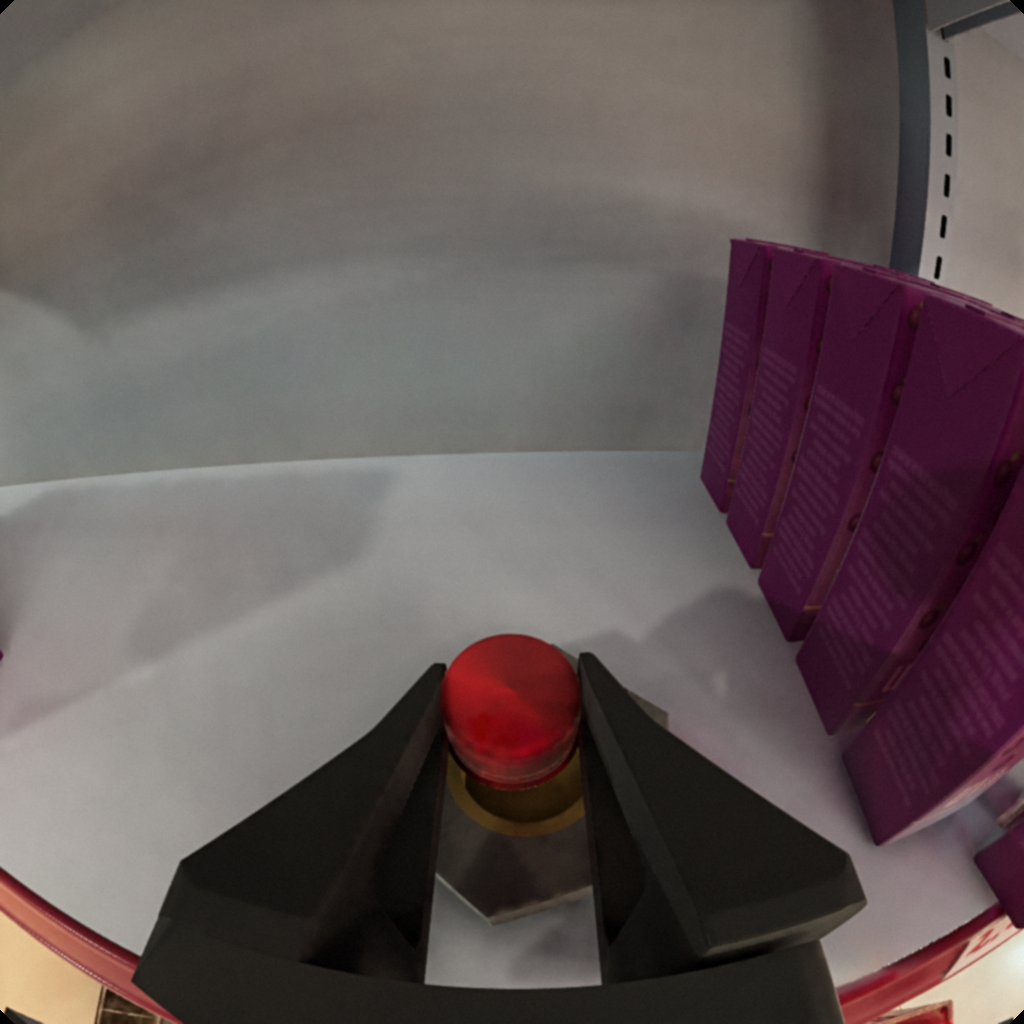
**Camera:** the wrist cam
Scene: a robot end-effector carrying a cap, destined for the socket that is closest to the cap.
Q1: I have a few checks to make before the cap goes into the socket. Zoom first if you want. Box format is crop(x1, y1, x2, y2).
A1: crop(380, 640, 630, 890)
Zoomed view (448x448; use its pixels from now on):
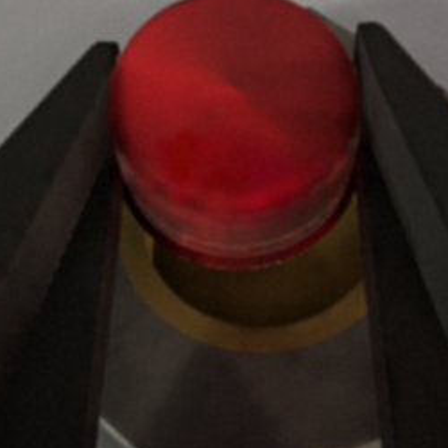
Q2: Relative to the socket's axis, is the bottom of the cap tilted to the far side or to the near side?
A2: far side
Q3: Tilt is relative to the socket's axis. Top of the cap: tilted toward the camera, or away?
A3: Toward
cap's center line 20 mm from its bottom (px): (235, 93)
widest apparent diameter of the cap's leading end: 243 px
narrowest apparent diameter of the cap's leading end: 218 px
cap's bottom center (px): (238, 156)
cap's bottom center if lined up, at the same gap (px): (260, 155)
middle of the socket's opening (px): (261, 219)
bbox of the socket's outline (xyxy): [144, 123, 379, 326]
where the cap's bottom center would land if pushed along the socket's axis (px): (241, 220)
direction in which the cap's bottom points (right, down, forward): [0.02, 0.73, 0.69]
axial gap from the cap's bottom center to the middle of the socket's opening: 20.0 mm
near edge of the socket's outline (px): (266, 326)
